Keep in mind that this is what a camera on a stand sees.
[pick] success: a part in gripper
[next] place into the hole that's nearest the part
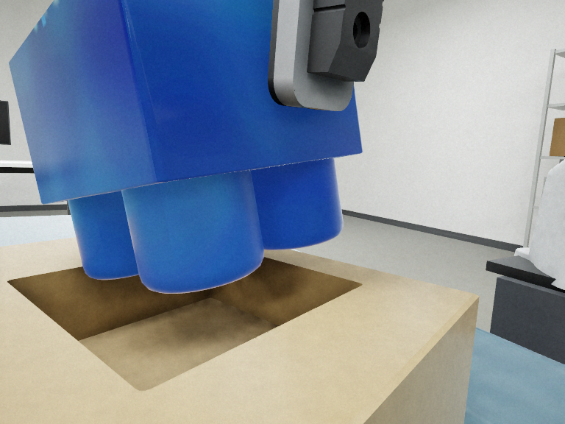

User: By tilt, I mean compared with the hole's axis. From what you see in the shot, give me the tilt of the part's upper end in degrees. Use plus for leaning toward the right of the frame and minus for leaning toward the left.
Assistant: -11°

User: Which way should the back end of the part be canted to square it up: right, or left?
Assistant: It should be canted right.

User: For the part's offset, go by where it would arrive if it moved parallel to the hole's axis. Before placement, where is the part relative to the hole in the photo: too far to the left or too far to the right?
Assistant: It's too far to the right.

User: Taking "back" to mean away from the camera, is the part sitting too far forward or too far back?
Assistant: too far back

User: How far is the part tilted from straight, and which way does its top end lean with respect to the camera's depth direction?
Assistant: 4 degrees, top end away from the camera

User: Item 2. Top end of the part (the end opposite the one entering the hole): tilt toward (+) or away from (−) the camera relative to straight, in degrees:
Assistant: -4°

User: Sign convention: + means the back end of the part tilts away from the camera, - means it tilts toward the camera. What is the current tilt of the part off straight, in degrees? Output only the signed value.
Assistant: +4
